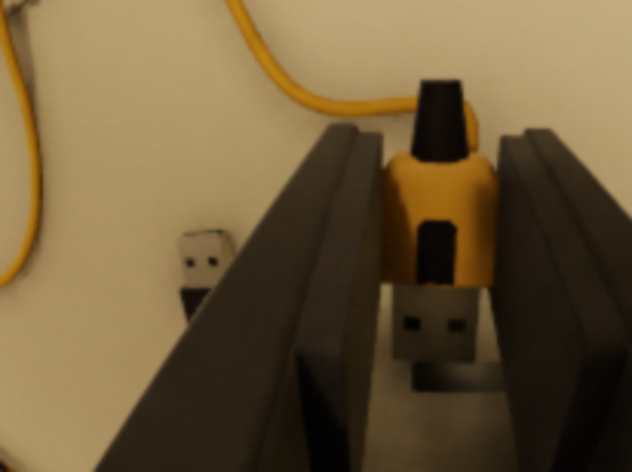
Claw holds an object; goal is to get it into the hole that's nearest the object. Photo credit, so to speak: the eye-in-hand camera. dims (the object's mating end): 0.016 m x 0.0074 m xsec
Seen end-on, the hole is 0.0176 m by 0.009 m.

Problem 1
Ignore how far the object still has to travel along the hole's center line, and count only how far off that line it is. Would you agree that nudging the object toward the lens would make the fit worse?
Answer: No
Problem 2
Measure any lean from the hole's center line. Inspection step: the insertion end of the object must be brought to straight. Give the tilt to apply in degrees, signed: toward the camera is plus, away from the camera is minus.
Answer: 3.0°
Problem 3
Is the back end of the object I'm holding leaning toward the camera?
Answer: Yes.
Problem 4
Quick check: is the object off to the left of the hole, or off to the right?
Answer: It's off to the left.
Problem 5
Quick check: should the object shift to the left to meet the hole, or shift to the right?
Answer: It should shift to the right.
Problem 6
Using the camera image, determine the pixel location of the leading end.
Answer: [434, 354]
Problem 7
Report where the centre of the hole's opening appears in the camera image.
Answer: [470, 376]
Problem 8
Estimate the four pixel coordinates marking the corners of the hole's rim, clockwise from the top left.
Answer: [410, 360], [528, 360], [536, 391], [405, 392]
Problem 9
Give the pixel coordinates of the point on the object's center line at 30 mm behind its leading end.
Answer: [439, 150]
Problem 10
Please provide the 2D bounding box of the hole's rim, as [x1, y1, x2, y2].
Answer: [405, 360, 536, 392]
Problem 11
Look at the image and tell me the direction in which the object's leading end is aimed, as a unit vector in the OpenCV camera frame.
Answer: [0.00, 0.99, 0.17]
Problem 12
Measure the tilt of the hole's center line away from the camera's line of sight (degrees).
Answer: 59.3°
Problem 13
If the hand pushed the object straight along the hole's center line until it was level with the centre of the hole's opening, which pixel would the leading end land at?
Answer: [433, 367]
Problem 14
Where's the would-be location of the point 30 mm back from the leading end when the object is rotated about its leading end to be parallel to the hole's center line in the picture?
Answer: [433, 148]
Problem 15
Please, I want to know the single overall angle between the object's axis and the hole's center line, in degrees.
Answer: 3.4°
